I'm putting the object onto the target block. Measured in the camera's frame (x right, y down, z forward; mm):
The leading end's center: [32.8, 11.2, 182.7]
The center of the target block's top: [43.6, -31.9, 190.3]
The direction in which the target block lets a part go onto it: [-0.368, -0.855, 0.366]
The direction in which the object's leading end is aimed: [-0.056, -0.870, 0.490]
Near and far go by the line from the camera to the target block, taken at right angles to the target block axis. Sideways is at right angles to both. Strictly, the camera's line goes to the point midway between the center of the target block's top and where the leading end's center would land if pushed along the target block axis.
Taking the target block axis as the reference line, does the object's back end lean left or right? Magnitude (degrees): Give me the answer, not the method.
Left, 15 degrees
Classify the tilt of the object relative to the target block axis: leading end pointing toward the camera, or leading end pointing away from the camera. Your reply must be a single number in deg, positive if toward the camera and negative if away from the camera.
-13
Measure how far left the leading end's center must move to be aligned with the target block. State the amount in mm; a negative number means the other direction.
-27.7
